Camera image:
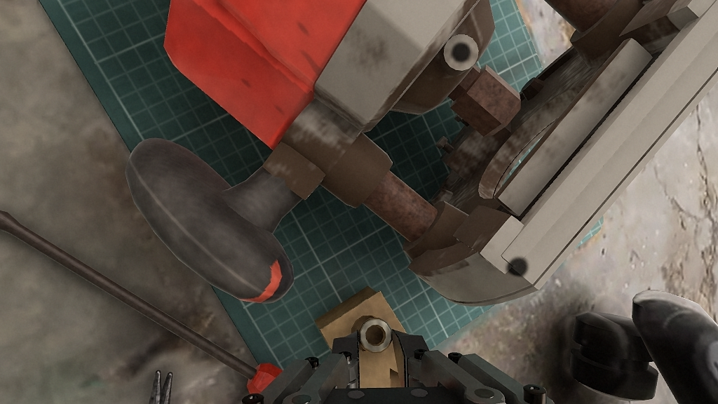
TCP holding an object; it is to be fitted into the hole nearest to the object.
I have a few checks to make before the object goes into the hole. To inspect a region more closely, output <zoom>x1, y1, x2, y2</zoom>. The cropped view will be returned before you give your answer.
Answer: <zoom>330, 290, 430, 390</zoom>
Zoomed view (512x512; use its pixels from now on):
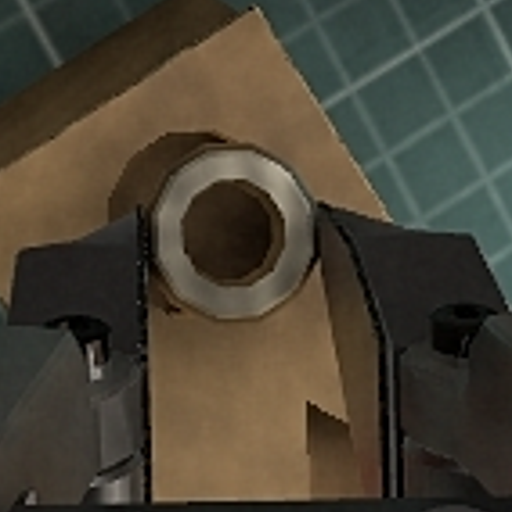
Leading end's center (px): x=227, y=232
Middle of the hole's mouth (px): x=196, y=223
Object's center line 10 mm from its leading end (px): x=232, y=233
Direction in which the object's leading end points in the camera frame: [-0.01, 0.31, 0.95]
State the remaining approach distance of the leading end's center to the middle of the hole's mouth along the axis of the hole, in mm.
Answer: Hard to tell when looking along the axis: about 0 to 7 mm. A look from the side would settle it.
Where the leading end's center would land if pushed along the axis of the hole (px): x=223, y=231
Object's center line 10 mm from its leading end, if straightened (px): x=240, y=235
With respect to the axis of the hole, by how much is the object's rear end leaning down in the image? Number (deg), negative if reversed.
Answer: -2
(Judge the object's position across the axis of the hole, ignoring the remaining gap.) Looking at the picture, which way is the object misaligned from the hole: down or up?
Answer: Down
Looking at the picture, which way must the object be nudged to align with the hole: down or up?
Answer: Up
